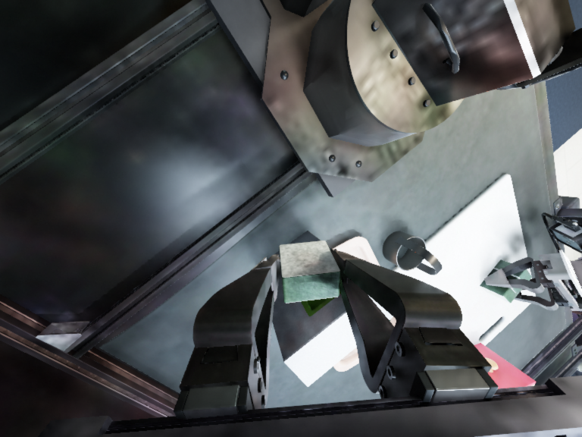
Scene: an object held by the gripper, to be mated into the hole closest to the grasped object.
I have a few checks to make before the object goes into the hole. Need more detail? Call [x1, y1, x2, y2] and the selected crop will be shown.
[220, 217, 440, 437]
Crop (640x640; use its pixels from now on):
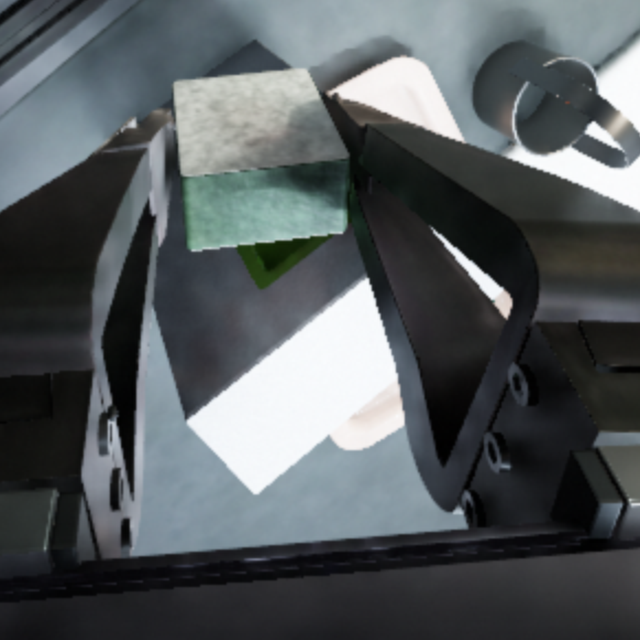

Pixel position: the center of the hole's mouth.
[290, 195]

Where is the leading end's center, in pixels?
[253, 185]

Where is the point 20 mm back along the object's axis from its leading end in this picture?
[251, 119]

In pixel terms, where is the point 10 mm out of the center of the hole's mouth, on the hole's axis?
[275, 172]

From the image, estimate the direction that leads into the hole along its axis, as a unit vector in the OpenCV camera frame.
[0.50, 0.79, 0.35]

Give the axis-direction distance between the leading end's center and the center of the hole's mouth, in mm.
29.5 mm

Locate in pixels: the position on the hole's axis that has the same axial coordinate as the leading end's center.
[244, 126]

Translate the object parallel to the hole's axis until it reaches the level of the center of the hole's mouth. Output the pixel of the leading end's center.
[305, 261]

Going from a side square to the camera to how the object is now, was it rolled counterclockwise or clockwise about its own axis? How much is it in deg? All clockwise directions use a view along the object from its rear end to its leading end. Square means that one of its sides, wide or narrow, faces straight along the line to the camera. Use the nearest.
Counterclockwise, 9 degrees

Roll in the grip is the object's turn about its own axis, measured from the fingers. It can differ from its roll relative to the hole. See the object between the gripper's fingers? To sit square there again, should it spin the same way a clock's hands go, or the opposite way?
It should spin the same way as a clock's hands, by 3°.

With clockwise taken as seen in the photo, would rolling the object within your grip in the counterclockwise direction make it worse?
Yes

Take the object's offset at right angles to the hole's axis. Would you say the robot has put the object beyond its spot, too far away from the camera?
No

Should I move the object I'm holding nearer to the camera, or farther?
I should move it farther.

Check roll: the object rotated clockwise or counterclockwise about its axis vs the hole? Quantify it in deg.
Clockwise, 14 degrees

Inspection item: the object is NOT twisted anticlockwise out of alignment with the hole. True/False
True

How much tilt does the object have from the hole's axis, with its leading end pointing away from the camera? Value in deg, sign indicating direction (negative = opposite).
9

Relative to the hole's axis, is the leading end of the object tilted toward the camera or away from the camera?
Away
